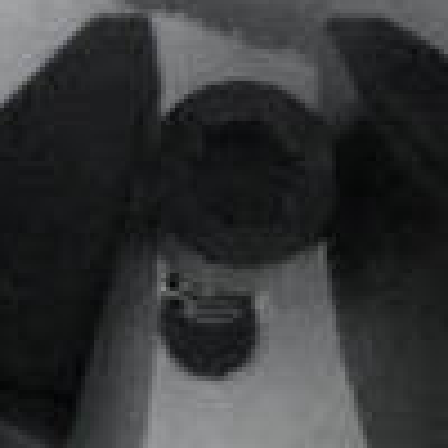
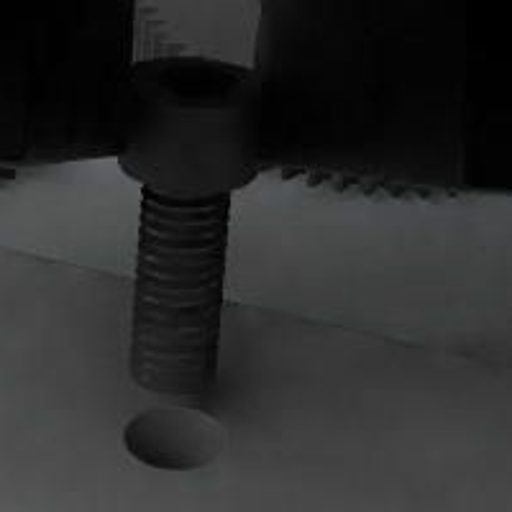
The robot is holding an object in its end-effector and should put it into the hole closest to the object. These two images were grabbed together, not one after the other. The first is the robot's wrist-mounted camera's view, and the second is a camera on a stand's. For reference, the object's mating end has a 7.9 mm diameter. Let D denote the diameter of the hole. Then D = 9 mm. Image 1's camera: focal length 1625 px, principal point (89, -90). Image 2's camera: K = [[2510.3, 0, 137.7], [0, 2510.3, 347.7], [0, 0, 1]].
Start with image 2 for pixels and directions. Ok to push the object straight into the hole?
No. Swing the object's tail end 9 deg to the near side, pivoting on its leading end. Shift the object 0.6 mm right and 3.4 mm to the near side. Then guide it straight in.
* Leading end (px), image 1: (211, 272)
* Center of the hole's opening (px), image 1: (215, 319)
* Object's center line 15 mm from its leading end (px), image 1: (227, 224)
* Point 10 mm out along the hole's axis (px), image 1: (223, 314)
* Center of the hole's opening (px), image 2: (175, 437)
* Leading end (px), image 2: (171, 374)
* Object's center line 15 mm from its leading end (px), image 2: (184, 222)
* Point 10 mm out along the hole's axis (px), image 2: (180, 346)
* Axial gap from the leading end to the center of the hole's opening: 4.5 mm
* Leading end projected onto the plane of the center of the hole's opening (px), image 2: (169, 413)
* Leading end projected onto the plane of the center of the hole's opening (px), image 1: (208, 276)
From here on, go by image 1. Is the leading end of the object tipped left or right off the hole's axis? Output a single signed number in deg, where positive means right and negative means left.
-1
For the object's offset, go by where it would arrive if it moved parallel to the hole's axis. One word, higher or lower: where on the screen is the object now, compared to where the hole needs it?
higher
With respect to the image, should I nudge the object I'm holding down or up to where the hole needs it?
down
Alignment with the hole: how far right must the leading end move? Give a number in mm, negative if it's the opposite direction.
0.5
